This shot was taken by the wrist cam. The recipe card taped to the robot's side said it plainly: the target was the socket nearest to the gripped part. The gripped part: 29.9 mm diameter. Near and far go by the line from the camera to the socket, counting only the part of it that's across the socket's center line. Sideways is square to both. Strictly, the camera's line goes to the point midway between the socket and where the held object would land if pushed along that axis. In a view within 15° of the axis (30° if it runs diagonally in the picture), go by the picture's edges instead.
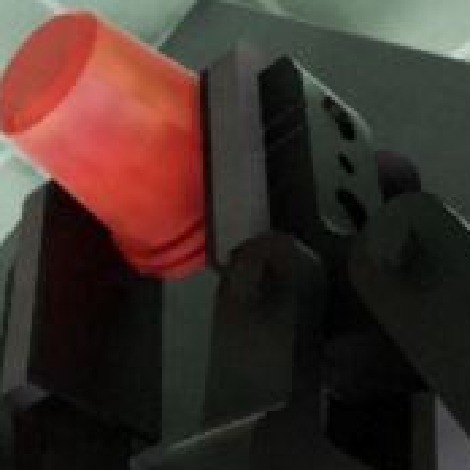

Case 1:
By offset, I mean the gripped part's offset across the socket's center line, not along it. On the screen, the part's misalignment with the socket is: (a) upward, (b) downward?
(b) downward
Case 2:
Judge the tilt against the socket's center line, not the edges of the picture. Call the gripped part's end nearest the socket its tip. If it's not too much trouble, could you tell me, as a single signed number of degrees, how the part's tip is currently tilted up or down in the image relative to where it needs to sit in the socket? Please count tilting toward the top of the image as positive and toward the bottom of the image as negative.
+4°
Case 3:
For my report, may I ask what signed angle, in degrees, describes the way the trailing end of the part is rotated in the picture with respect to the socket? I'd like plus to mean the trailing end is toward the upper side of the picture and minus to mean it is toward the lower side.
-4°
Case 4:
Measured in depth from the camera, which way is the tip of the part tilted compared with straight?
Away from the camera
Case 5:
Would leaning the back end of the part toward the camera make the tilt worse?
Yes
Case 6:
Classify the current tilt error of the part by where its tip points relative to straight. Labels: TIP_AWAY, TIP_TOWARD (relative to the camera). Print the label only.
TIP_AWAY
